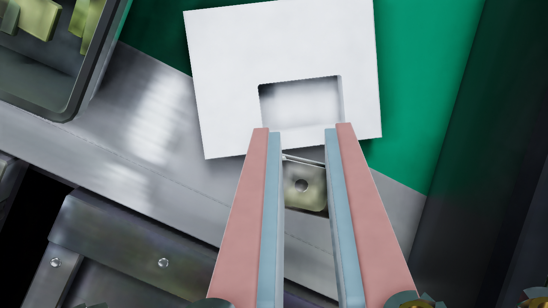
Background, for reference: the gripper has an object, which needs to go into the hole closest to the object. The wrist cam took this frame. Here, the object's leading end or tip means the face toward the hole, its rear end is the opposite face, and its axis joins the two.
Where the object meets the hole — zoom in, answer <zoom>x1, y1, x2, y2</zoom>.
<zoom>130, 0, 430, 300</zoom>
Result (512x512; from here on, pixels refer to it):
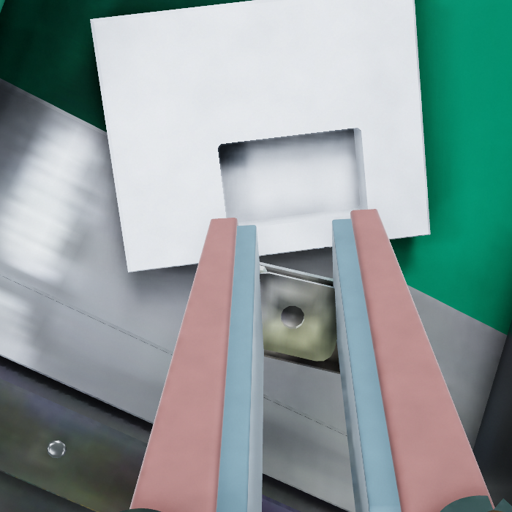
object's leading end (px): (285, 312)
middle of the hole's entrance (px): (293, 179)
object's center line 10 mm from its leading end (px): (284, 321)
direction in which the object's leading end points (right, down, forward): [0.06, -0.09, 0.99]
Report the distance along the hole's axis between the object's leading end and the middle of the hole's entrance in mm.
Can't tell exactly from nearly end-on: probably 18 to 35 mm. A look from the side would help.
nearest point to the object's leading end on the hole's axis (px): (309, 193)
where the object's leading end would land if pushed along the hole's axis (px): (273, 281)
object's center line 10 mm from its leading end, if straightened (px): (291, 328)
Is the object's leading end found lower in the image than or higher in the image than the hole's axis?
lower
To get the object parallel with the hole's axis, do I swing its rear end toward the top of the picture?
no
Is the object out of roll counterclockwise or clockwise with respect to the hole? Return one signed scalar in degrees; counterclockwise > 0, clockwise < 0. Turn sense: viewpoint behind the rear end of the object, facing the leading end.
-19
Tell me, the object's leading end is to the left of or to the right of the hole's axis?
left
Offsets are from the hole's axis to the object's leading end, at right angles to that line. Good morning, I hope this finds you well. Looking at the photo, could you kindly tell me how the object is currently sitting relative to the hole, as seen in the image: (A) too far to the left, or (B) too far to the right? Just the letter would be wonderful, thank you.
A
